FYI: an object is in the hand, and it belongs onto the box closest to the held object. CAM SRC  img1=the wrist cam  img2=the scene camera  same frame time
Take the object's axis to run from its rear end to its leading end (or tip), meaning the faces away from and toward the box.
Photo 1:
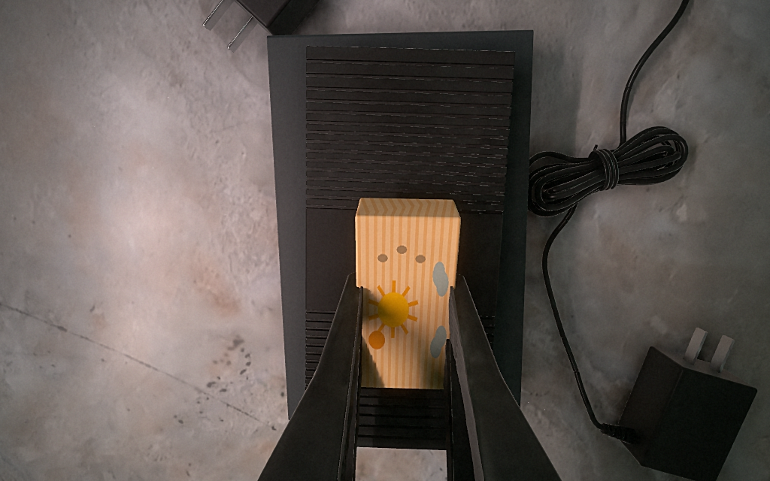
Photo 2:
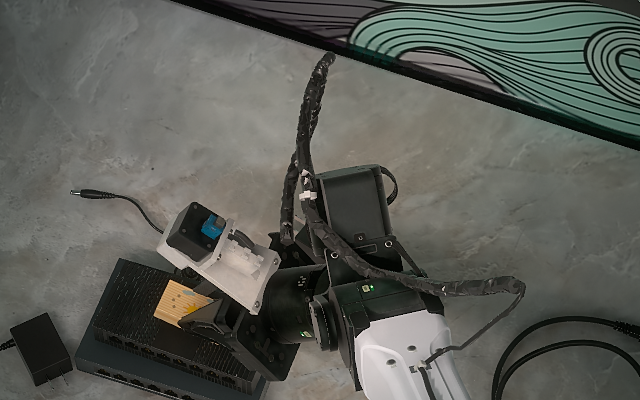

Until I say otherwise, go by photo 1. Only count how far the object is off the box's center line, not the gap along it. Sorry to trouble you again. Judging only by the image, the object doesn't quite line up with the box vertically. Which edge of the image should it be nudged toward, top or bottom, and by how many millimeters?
Top, 4.9 mm
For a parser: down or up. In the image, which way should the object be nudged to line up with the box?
up
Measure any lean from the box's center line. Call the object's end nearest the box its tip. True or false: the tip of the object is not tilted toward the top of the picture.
False
